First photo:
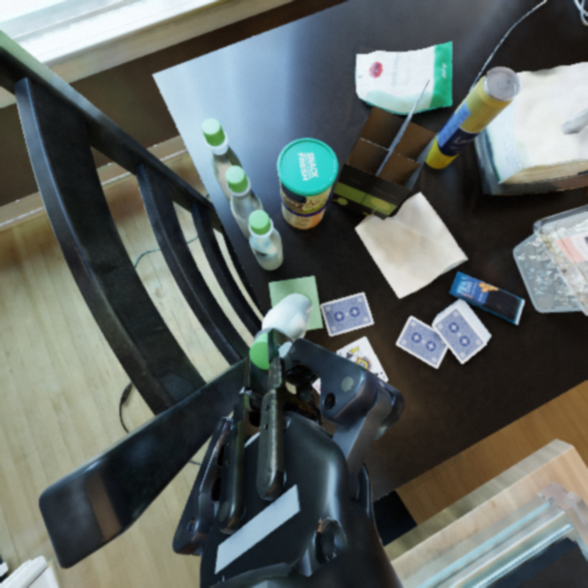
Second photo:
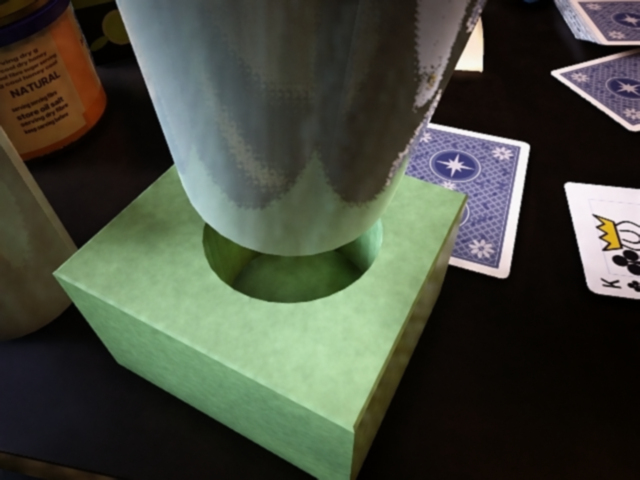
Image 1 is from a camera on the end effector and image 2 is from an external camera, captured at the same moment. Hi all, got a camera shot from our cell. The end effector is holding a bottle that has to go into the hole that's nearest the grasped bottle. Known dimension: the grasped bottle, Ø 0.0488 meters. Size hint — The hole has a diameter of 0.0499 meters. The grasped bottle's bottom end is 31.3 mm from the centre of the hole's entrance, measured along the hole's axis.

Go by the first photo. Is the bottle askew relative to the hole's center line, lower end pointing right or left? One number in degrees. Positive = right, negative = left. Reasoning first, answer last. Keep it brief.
Lower end at x=296, y=309
50 mm back along its center line: x=290, y=318
If it were straight, that would be at x=297, y=307
The difference has a component of 7.2 px left
At about 0.78 px/mm, that's 7.2 / 0.78 = 9.2 mm
Its top leans asin(9.2 / 50) = 11° that way, so its lower end points right
Final answer: 11
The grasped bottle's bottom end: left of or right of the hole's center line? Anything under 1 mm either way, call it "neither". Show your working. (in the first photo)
Lower end at x=296, y=309, hole at x=298, y=307
Gap along the axis ≈ 31.3 mm
Pushed straight in, it lands at x=295, y=310
Its miss has a component of 2.3 px left
Scale that way ≈ 0.6 px/mm
Offset = 2.3 / 0.6 = 3.8 mm
Final answer: left
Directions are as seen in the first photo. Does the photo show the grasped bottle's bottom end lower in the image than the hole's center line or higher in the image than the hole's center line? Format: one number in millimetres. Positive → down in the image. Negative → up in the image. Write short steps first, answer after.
Lower end at x=296, y=309, hole at x=298, y=307
Gap along the axis ≈ 31.3 mm
Pushed straight in, it lands at x=295, y=310
Its miss has a component of 3.1 px down in the image
Scale that way ≈ 0.6 px/mm
Offset = 3.1 / 0.6 = 5.2 mm
Final answer: 5.2
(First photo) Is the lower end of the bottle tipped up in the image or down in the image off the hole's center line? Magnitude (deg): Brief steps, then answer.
Lower end at x=296, y=309
50 mm back along its center line: x=290, y=318
If it were straight, that would be at x=297, y=307
The difference has a component of 10.5 px down in the image
At about 0.78 px/mm, that's 10.5 / 0.78 = 13.5 mm
Its top leans asin(13.5 / 50) = 16° that way, so its lower end points up in the image
Final answer: up, 16°
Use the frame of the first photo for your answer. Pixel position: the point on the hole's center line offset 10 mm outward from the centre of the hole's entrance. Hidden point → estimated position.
x=298, y=306
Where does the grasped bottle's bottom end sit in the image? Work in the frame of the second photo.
x=291, y=153
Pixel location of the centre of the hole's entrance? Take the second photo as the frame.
x=292, y=227
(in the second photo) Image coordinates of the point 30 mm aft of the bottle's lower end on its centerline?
x=296, y=52
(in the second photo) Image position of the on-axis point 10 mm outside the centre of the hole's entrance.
x=290, y=202
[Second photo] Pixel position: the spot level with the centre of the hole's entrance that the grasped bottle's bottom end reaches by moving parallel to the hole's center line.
x=298, y=244
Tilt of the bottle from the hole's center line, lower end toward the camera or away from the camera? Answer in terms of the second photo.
away
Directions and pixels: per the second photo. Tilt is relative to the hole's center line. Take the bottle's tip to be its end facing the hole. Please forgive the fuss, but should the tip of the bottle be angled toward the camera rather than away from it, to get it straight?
Yes
